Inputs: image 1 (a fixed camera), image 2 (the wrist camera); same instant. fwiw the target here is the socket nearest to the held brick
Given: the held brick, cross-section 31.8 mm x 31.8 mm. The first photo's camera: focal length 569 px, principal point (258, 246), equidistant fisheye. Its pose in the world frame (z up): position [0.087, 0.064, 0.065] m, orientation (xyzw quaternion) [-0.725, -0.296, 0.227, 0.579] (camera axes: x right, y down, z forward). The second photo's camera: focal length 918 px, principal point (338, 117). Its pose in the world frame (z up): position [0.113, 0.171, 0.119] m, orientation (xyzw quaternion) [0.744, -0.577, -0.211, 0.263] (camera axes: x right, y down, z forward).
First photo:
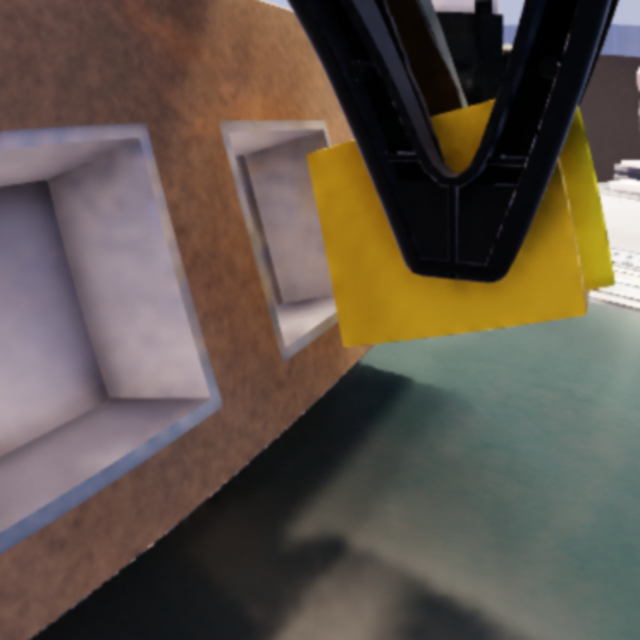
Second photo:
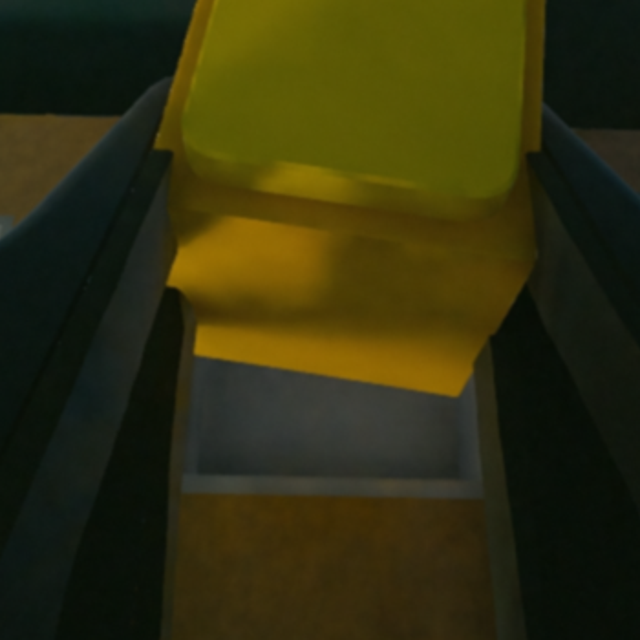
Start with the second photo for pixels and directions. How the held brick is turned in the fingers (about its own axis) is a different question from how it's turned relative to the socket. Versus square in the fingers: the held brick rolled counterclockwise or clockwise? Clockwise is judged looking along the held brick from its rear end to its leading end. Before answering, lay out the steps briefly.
Across its leading end, its midline runs from (213, 228) to (468, 268)
Square in the fingers, that would run from (210, 244) to (469, 252)
So it's rolled about 8° clockwise
Answer: clockwise

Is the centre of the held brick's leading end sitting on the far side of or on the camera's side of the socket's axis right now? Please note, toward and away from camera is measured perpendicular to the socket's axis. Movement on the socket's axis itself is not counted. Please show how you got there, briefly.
The second photo: leading end at (340, 248), socket at (334, 325)
The first photo: leading end at (364, 244), socket at (307, 223)
Let g be the gap along the axis, d the offset away from the second photo's camera, and s the offset to the right in the second photo
s ≈ 0.1 mm
In the second photo it looks 9.3 mm out along the axis: 0.34 g + 0.94 d = 9.3
In the first photo it looks 9.3 mm out along the axis: 0.88 g - 0.47 s = 9.3
Solving: g = 10.6 mm, d = 6.1 mm
Answer: far side

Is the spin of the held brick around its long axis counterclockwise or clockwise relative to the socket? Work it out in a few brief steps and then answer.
Across its leading end, its midline runs from (213, 228) to (468, 268)
Matched to the socket, that would run from (210, 244) to (469, 252)
So it's rolled about 8° clockwise
Answer: clockwise

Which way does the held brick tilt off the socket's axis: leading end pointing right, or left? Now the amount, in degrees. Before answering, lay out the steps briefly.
Leading end at (340, 248)
30 mm back along its center line: (355, 120)
If it were straight, that would be at (349, 118)
The difference has a component of 6.1 px right
At about 10.48 px/mm, that's 6.1 / 10.48 = 0.6 mm
Its rear end leans asin(0.6 / 30) = 1° that way, so its leading end points left
Answer: left, 1°

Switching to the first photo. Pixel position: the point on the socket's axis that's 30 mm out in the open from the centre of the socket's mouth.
(457, 188)

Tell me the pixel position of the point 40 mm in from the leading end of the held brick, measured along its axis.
(581, 198)

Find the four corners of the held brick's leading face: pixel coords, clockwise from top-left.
(304, 154), (379, 165), (409, 314), (342, 348)

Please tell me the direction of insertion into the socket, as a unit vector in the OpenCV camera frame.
[-0.81, 0.18, 0.55]

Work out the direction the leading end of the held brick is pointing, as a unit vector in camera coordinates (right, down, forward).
[-0.80, 0.18, 0.57]

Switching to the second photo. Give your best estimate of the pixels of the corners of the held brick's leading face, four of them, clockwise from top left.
(239, 121), (477, 156), (459, 398), (183, 353)

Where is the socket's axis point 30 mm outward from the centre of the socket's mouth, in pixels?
(341, 224)

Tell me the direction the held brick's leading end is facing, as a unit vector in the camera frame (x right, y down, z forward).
[-0.05, 0.53, 0.85]

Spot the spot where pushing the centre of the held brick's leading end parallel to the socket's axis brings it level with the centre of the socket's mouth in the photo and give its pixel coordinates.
(338, 281)

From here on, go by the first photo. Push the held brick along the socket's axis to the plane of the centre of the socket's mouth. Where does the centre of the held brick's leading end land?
(314, 254)

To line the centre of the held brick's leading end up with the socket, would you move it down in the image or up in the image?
up

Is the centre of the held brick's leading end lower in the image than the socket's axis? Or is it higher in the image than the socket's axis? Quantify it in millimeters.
lower, 6.1 mm
